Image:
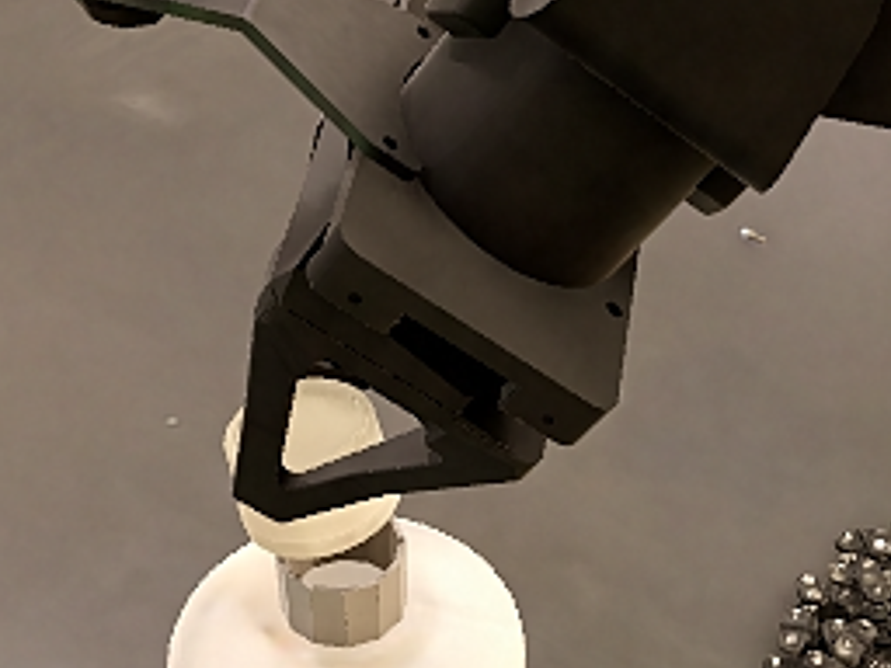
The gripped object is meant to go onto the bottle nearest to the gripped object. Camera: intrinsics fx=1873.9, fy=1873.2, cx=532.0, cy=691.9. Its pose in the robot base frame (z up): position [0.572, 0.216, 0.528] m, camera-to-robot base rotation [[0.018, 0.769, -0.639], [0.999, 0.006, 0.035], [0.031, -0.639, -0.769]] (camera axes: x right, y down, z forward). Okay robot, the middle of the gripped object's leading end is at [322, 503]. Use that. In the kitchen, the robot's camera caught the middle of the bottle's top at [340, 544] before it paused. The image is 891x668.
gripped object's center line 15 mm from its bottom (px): [308, 458]
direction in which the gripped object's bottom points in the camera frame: [0.14, 0.65, 0.75]
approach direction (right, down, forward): [-0.03, 0.64, 0.77]
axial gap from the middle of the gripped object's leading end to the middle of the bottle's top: 6.3 mm
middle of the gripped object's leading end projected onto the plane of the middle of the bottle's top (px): [324, 521]
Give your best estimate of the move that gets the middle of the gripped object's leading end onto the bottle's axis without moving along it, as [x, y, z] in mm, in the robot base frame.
[8.1, 4.5, 0.0]
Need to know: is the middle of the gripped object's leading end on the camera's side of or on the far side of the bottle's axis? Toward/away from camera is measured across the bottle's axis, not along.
far side
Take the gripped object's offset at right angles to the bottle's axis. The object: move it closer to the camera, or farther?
Closer
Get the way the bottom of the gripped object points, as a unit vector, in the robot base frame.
[0.03, 0.17, -0.99]
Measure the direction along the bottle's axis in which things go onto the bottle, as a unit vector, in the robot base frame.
[0.00, 0.00, -1.00]
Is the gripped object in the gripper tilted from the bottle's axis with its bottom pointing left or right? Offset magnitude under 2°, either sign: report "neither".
right
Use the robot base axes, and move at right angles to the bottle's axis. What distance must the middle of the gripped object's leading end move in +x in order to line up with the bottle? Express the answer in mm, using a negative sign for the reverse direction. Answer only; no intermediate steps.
8.1
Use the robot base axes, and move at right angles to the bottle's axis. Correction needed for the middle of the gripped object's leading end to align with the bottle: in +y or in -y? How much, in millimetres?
4.5 mm +y
